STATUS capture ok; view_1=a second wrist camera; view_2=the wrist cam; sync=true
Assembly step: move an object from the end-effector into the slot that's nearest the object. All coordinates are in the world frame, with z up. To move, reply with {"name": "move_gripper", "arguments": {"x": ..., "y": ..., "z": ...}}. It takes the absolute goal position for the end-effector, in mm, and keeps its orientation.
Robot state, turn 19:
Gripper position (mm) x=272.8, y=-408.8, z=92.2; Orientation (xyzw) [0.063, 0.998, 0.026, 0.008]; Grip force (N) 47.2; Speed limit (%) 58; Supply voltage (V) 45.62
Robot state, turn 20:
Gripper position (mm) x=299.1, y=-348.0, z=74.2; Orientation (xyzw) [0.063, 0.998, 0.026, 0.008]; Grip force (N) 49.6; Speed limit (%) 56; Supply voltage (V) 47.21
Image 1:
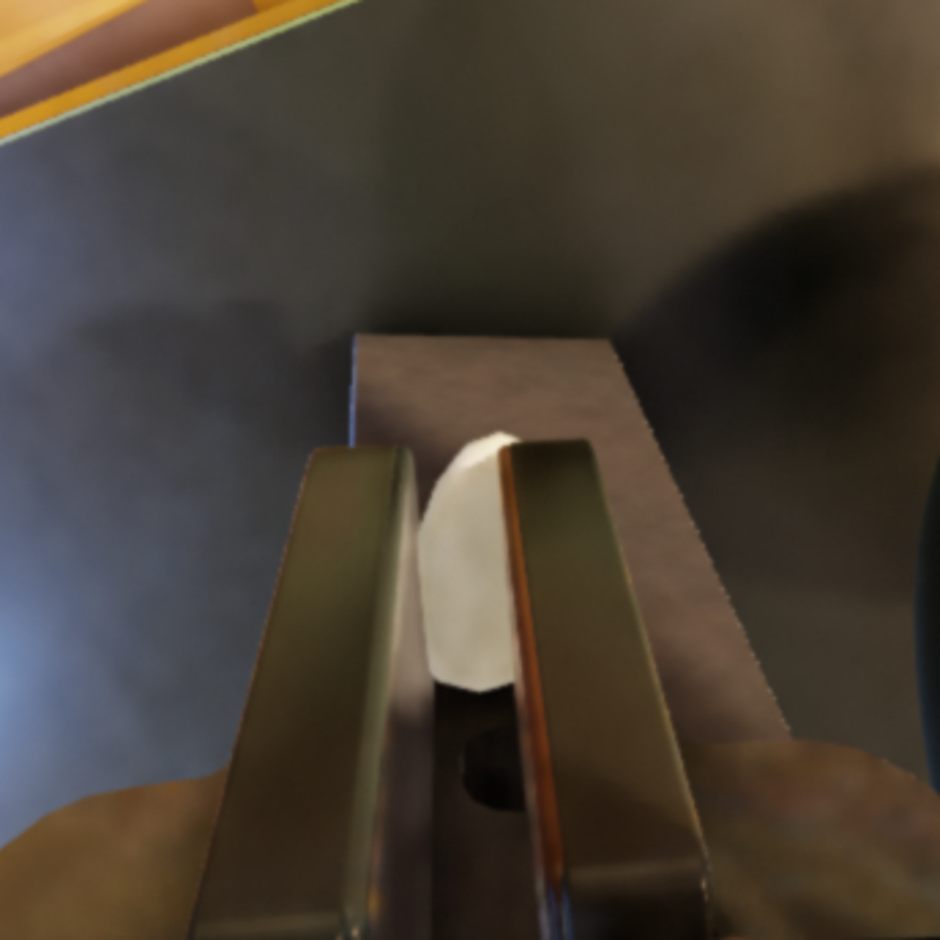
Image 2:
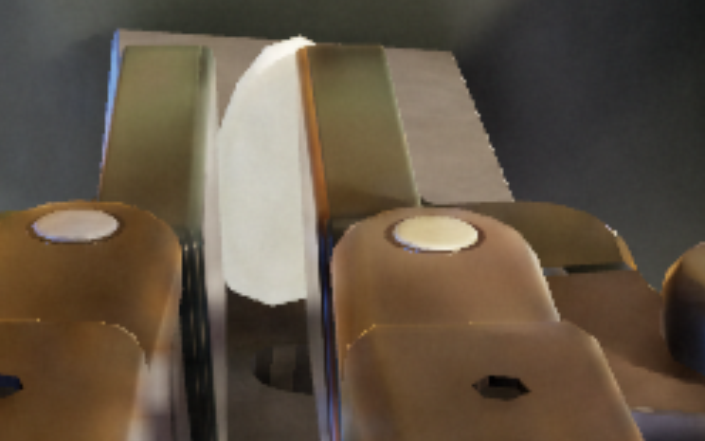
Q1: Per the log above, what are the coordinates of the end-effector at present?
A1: x=299.1, y=-348.0, z=74.2
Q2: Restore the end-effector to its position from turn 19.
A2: {"name": "move_gripper", "arguments": {"x": 272.8, "y": -408.8, "z": 92.2}}
